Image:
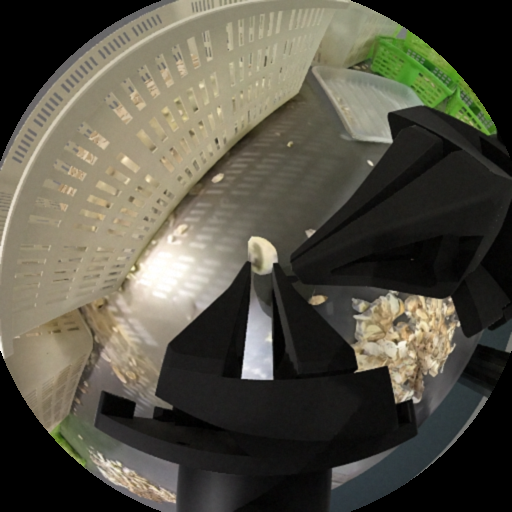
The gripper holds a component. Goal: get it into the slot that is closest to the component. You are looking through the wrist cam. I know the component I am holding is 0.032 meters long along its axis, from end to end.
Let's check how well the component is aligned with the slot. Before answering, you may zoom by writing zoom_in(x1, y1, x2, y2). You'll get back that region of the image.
zoom_in(220, 220, 330, 330)
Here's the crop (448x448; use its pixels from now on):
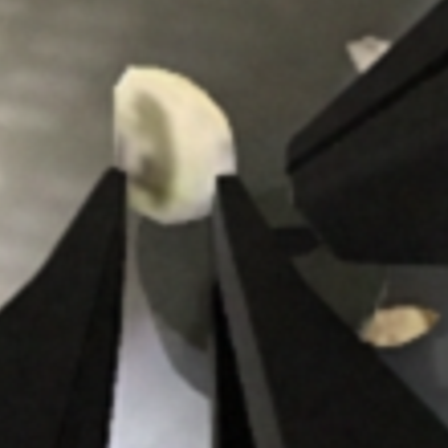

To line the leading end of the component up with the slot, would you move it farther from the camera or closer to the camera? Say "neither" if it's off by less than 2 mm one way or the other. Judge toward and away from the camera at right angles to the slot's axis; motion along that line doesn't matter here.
farther

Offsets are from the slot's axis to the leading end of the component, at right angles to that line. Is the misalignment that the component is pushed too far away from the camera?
No

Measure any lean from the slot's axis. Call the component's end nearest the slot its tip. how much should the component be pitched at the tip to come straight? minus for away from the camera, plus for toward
-11°

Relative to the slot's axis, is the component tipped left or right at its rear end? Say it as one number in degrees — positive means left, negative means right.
1

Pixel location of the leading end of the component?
[183, 219]

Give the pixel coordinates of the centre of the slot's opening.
[264, 243]

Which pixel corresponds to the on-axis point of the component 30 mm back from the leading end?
[158, 76]

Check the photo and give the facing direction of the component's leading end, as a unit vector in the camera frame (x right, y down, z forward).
[0.14, 0.70, 0.70]

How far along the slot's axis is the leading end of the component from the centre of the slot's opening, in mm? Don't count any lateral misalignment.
23.4 mm

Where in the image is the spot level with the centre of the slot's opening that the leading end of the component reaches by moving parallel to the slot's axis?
[193, 278]
